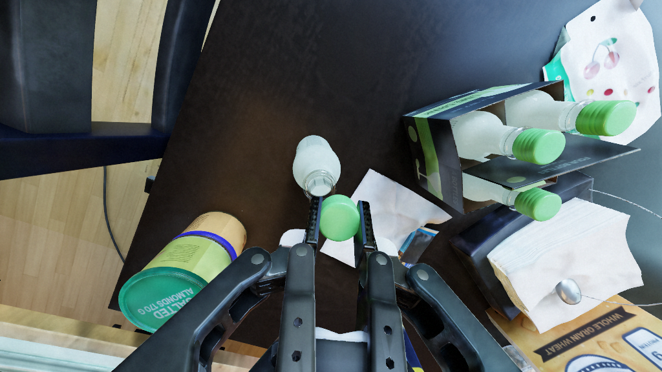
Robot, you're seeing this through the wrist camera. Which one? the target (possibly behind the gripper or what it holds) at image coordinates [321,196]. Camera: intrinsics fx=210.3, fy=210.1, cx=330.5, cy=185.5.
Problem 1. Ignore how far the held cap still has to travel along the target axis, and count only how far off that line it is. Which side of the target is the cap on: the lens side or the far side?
the far side
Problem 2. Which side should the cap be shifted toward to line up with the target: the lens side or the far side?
the lens side
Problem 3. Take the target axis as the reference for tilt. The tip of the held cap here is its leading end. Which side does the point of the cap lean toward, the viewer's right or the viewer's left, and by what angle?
The viewer's right, 4°
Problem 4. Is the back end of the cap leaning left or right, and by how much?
Left, 4°
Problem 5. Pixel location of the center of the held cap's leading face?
[337, 212]
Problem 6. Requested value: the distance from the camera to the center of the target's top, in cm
15.1 cm
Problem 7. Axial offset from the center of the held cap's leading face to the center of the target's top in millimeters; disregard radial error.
14.7 mm
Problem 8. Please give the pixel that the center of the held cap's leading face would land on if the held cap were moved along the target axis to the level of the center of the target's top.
[334, 203]
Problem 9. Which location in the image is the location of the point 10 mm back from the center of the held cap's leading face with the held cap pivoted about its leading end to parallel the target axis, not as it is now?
[340, 220]
